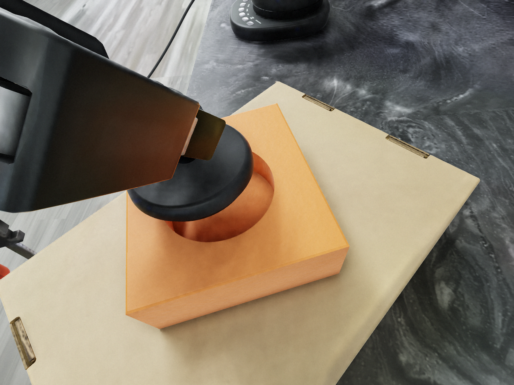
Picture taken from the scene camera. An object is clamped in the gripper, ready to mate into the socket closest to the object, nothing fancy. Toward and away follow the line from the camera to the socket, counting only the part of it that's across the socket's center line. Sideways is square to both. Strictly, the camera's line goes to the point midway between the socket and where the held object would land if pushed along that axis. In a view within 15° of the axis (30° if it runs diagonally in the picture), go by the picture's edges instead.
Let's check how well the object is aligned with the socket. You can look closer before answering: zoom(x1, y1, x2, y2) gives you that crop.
zoom(60, 110, 300, 350)
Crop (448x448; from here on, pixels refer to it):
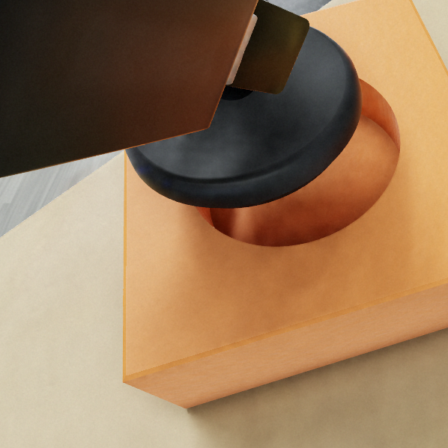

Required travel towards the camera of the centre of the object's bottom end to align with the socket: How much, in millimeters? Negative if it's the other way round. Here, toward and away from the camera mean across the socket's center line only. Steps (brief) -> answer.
Leading end at [251, 122], socket at [291, 146]
Gap along the axis ≈ 14.6 mm
Pushed straight in, it lands at [263, 147]
Its miss has a component of 10.2 px away from the camera
Scale that way ≈ 2.2 px/mm
Offset = 10.2 / 2.2 = 4.6 mm
=> 4.6

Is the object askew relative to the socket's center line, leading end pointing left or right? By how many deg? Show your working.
Leading end at [251, 122]
10 mm back along its center line: [242, 101]
If it were straight, that would be at [241, 103]
The difference has a component of 1.3 px right
At about 3.2 px/mm, that's 1.3 / 3.2 = 0.4 mm
Its rear end leans asin(0.4 / 10) = 2° that way, so its leading end points left
=> Left, 2 deg

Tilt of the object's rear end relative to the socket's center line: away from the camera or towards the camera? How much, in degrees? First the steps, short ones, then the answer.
If it were straight, the object would be seen about 42° from end-on
It's seen about 45° from end-on
Its rear end leans 45 - 42 = 3° away from the camera, so its leading end points towards the camera
=> Away, 3 deg

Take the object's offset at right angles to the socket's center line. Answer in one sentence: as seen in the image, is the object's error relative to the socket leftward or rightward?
Its error is leftward.

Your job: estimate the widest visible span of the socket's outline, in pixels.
221 px

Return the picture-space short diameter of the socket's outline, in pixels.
172 px

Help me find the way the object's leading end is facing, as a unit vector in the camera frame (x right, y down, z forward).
[0.09, 0.61, 0.78]

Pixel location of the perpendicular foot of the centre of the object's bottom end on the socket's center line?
[281, 121]

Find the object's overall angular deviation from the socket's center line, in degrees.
4 deg
